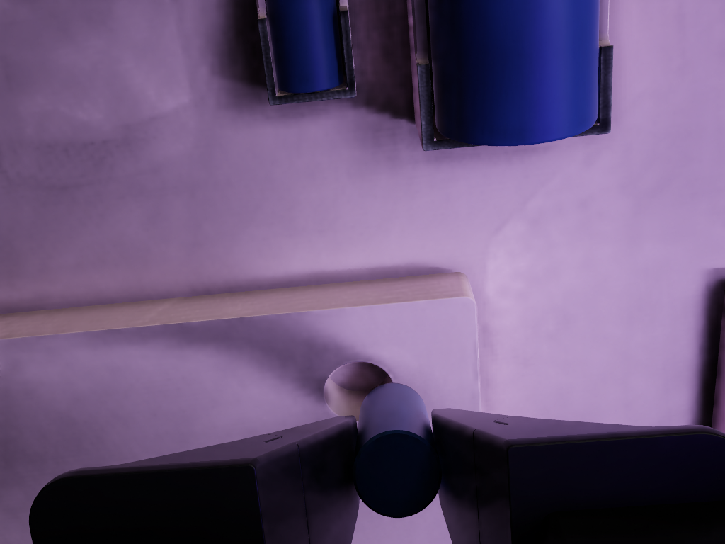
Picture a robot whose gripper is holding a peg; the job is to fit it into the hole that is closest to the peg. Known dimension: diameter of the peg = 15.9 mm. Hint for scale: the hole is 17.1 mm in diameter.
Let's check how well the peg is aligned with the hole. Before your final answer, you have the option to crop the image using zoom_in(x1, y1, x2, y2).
zoom_in(240, 244, 540, 544)
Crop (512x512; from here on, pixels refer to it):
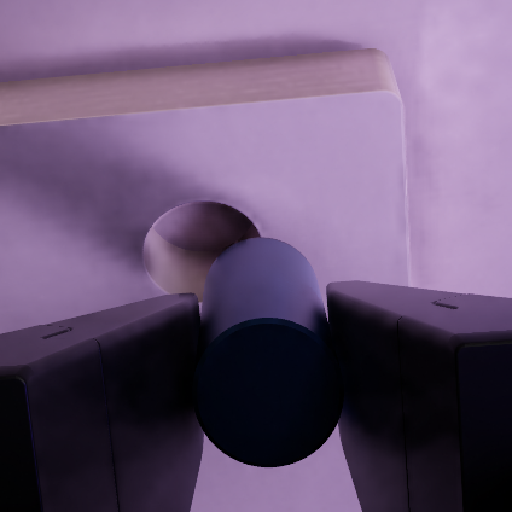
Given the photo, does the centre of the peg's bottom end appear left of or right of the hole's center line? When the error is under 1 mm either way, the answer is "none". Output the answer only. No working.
right
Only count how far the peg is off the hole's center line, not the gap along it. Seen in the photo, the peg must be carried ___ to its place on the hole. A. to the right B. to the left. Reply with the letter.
B
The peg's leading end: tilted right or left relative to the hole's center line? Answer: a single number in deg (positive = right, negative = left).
1
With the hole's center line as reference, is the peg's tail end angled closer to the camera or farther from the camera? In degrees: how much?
closer, 23°
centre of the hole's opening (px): (203, 253)
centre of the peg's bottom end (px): (261, 293)
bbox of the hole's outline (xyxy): [144, 202, 262, 302]
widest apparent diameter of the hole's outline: 118 px
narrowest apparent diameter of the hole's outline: 100 px
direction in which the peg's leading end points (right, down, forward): [0.02, -0.04, 1.00]
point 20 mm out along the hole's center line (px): (205, 336)
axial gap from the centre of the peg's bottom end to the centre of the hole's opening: 11.7 mm
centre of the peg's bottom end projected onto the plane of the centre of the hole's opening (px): (257, 247)
